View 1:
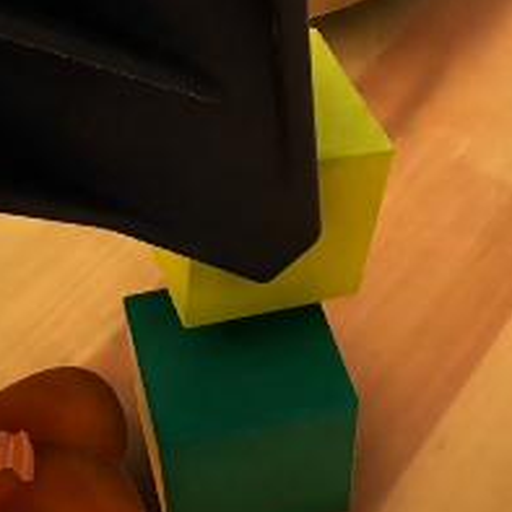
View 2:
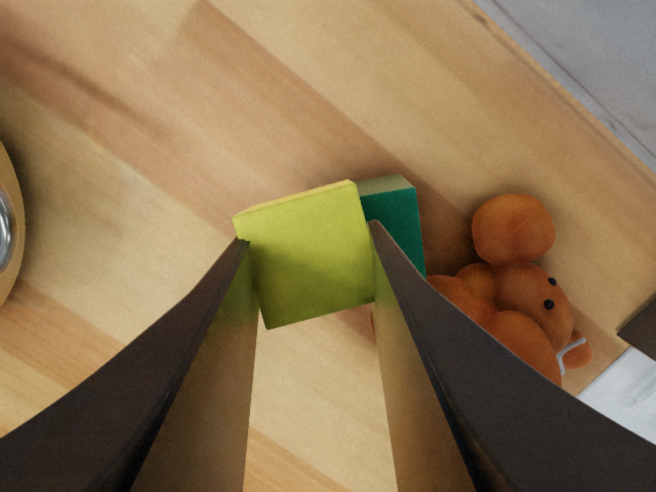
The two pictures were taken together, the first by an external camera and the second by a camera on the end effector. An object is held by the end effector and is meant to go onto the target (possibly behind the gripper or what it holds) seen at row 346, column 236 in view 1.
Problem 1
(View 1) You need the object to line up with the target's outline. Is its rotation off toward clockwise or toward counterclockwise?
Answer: It's off toward counterclockwise.
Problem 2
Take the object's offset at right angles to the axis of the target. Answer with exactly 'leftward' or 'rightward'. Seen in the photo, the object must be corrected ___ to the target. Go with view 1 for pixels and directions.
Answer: leftward
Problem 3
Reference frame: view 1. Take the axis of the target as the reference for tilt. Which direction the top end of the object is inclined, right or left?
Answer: It is inclined to the right.
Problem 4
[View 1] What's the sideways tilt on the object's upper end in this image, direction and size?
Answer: Right, 7°
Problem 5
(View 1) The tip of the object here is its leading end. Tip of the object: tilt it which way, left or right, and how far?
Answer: 7° to the right
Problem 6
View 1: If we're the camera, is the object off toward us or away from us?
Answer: away from us
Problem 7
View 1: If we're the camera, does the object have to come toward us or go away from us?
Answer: toward us
